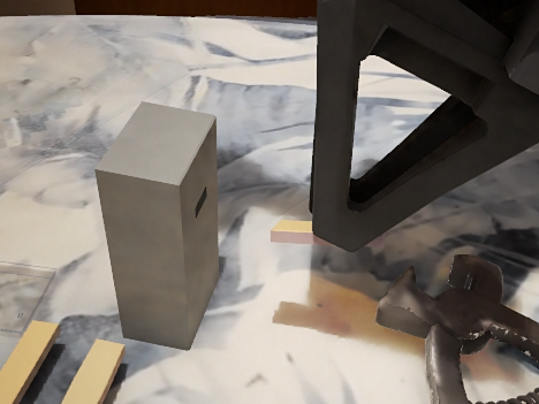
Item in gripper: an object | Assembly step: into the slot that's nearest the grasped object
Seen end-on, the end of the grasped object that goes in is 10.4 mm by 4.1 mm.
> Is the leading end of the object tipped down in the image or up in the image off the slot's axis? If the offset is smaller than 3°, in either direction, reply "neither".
down
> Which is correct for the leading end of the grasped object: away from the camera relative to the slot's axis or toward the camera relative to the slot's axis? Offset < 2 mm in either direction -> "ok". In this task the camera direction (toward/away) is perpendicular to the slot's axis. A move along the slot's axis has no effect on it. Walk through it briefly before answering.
Leading end at (273, 230), slot at (201, 202)
Gap along the axis ≈ 22.9 mm
Pushed straight in, it lands at (202, 216)
Its miss has a component of 3.9 px away from the camera
Scale that way ≈ 0.8 px/mm
Offset = 3.9 / 0.8 = 4.9 mm
So: away
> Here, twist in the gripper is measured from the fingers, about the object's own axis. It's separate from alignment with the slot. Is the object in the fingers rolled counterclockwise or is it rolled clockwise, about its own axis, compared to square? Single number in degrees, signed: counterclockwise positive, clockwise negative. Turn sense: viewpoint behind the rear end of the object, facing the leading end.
-9
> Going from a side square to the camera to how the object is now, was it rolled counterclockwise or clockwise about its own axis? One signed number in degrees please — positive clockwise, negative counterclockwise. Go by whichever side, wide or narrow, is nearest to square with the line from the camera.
-20
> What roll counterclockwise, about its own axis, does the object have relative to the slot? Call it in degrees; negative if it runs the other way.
-24
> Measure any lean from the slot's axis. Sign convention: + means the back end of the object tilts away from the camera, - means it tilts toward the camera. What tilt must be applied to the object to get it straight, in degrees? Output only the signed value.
+4
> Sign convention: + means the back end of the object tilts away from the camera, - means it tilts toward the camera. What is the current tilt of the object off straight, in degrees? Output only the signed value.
-4
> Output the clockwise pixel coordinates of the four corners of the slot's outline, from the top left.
(206, 184), (206, 196), (195, 219), (195, 208)
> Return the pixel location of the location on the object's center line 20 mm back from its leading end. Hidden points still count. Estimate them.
(337, 233)
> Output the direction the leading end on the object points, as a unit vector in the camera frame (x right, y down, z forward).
[-0.99, -0.04, 0.10]
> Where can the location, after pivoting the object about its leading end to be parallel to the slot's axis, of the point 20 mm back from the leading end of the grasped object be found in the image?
(337, 242)
